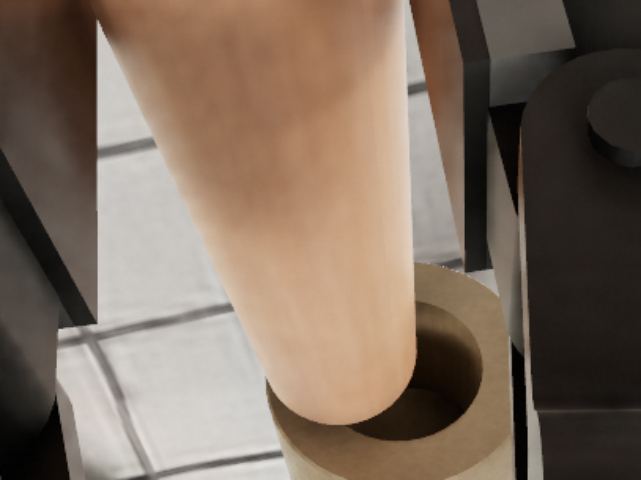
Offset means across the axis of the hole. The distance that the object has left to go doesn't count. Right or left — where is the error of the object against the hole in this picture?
Left

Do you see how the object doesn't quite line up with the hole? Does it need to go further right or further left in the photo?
It needs to go further right.

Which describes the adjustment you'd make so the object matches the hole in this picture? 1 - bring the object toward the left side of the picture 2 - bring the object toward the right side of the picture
2

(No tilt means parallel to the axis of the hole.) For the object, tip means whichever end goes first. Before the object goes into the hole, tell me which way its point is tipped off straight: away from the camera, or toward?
Away
